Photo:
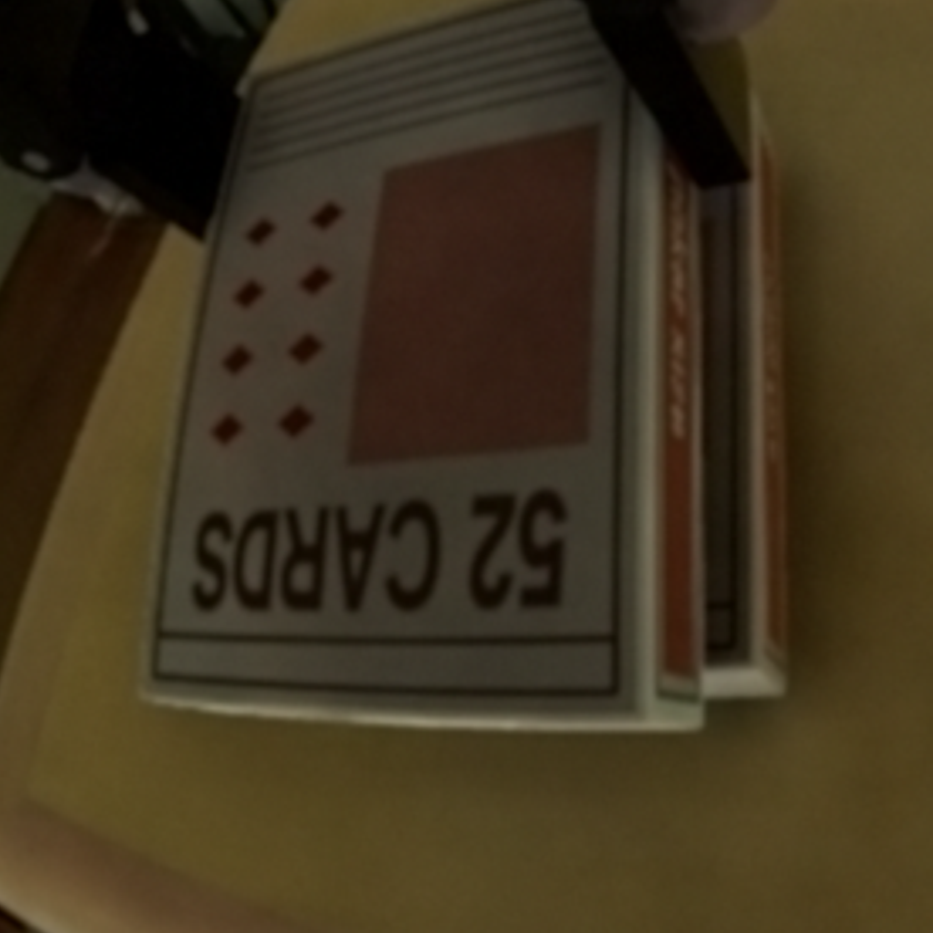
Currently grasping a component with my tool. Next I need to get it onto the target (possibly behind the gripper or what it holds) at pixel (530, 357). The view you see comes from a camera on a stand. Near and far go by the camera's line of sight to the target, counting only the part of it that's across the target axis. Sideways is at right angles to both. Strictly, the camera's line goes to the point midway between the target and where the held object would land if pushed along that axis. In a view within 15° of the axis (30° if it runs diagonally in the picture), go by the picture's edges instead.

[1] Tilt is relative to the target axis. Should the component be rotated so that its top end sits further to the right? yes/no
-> yes

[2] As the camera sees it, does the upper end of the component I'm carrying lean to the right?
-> No

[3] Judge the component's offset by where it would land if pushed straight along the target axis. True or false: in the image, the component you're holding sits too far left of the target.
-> True

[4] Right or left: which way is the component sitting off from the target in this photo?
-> left

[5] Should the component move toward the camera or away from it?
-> away

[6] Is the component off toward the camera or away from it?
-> toward

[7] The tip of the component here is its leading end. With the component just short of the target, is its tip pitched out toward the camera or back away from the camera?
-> Back away from the camera

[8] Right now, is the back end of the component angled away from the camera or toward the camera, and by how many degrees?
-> Toward the camera, 4 degrees

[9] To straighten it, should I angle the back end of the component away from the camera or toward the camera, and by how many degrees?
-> Away from the camera, 4 degrees
